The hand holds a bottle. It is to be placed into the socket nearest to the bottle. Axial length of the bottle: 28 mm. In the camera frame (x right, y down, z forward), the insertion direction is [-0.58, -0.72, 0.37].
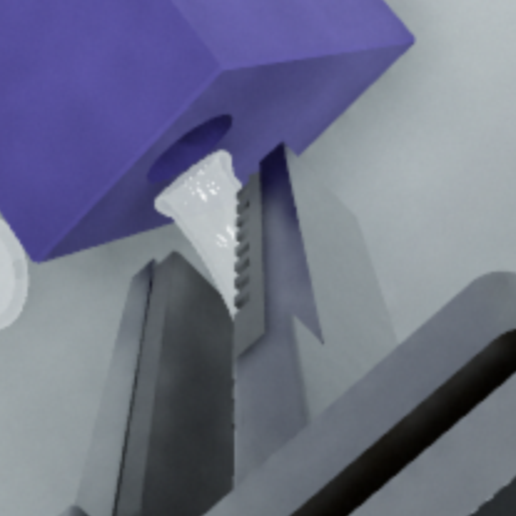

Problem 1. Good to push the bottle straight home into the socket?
No. Swing the bottle's tail end 7.0° toward the viewer, pivoting on its leading end. Move the bottle 1.8 mm to the right and 3.4 mm toward the viewer. Then slide it straight in.
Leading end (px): [188, 174]
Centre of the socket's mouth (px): [189, 149]
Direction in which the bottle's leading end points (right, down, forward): [-0.60, -0.76, 0.26]
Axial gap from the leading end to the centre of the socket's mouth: 1.4 mm
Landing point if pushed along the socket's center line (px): [181, 165]
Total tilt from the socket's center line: 7.0°
